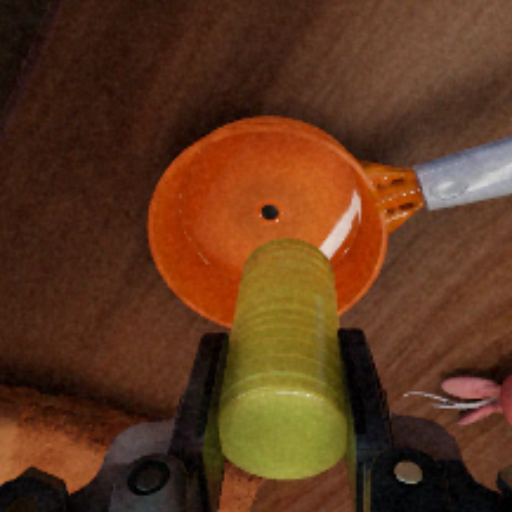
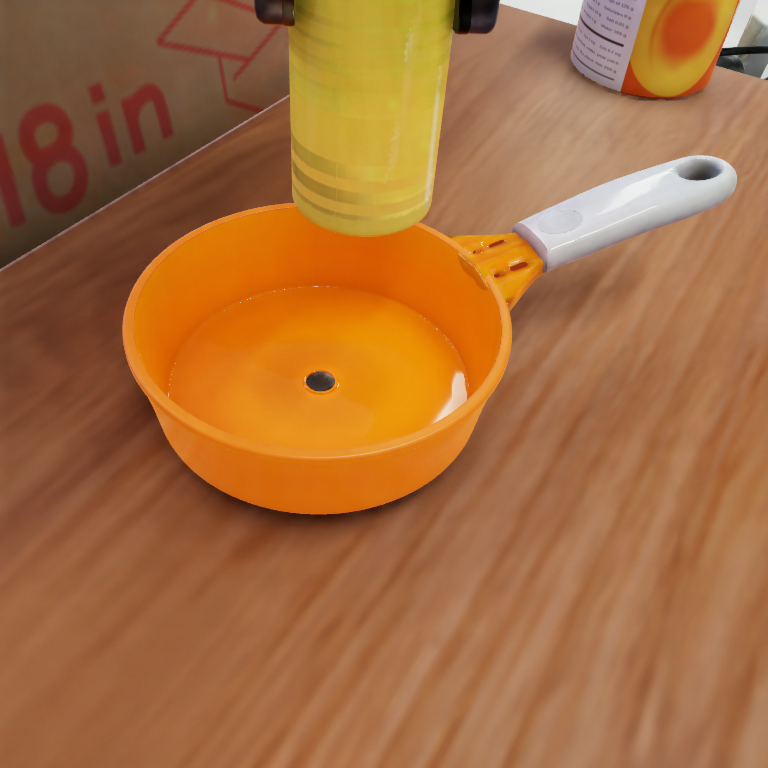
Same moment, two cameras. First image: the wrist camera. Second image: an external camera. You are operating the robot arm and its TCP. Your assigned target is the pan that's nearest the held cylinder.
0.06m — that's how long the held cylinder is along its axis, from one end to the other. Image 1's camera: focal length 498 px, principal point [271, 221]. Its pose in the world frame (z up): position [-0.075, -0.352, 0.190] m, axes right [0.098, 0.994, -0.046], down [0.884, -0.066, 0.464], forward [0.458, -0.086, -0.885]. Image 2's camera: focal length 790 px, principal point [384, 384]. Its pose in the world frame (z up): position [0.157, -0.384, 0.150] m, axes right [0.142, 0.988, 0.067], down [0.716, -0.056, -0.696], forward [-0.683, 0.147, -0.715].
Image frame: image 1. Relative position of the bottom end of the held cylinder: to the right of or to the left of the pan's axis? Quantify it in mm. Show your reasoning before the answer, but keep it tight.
Leading end at [287, 276], pan at [266, 241]
Gap along the axis ≈ 28.2 mm
Pushed straight in, it lands at [288, 233]
Its miss has a component of 21.9 px to the right
Scale that way ≈ 2.7 px/mm
Offset = 21.9 / 2.7 = 8.1 mm
Final answer: Right, 8.1 mm
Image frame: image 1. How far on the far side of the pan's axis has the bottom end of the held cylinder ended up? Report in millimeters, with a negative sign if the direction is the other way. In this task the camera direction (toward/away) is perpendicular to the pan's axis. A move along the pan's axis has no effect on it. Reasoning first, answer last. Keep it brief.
Image 1: leading end at [287, 276], pan at [266, 241]
Image 2: leading end at [362, 196], pan at [321, 308]
Let g be the gap along the axis, d the offset away from image 1's camera, and s the offset to the right in image 1
s ≈ 8.1 mm
In image 1 it looks 10.4 mm out along the axis: 0.5 g + 0.86 d - 0.04 s = 10.4
In image 2 it looks 23.7 mm out along the axis: 0.76 g - 0.65 d - 0.04 s = 23.7
Solving: g = 28.2 mm, d = -3.9 mm
Final answer: -3.9
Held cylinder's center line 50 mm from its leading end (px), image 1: [283, 401]
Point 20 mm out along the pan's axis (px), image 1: [263, 271]
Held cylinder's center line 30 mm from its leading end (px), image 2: [369, 57]
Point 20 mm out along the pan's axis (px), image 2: [322, 237]
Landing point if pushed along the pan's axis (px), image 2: [356, 300]
